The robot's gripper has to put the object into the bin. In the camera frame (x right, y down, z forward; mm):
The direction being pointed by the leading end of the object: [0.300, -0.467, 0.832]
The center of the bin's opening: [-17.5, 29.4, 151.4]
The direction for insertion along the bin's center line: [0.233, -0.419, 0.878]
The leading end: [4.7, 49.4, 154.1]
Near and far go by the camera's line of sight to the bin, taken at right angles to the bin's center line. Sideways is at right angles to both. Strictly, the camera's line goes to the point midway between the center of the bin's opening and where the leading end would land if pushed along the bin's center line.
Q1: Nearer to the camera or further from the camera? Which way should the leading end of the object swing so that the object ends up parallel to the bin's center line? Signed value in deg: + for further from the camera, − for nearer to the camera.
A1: 5
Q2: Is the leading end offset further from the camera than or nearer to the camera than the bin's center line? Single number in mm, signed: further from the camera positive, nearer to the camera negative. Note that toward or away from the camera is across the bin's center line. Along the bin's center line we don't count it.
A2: 10.7
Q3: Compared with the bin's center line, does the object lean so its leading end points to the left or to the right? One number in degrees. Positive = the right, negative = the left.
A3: 3
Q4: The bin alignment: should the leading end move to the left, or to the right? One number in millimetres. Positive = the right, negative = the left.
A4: -27.9
